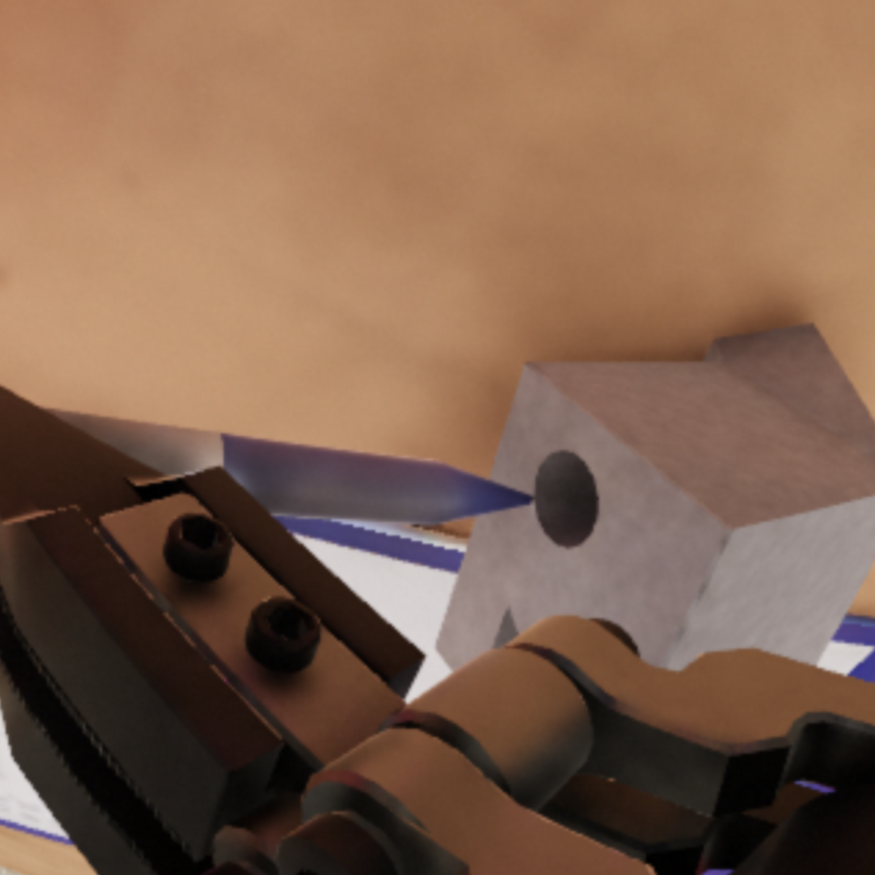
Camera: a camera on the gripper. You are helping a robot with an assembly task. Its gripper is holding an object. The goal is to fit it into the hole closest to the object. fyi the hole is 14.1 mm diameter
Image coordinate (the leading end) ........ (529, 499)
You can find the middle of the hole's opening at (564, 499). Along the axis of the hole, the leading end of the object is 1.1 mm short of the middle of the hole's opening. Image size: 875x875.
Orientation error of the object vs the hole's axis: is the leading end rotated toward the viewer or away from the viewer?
toward

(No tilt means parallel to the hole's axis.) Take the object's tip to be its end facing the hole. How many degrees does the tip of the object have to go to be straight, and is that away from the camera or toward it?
4°, away from the camera

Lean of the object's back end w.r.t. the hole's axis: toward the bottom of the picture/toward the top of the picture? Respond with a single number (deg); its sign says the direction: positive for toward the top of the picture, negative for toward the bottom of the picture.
9

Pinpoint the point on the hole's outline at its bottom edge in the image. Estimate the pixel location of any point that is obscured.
(570, 548)

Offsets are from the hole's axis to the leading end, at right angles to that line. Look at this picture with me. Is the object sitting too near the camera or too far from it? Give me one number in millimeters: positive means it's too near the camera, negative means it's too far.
-7 mm

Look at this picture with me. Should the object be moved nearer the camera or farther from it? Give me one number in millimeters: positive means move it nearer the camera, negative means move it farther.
+7 mm

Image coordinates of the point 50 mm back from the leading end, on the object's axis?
(194, 468)

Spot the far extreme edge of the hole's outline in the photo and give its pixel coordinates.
(534, 502)

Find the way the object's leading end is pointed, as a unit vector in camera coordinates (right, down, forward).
[0.86, 0.16, 0.49]
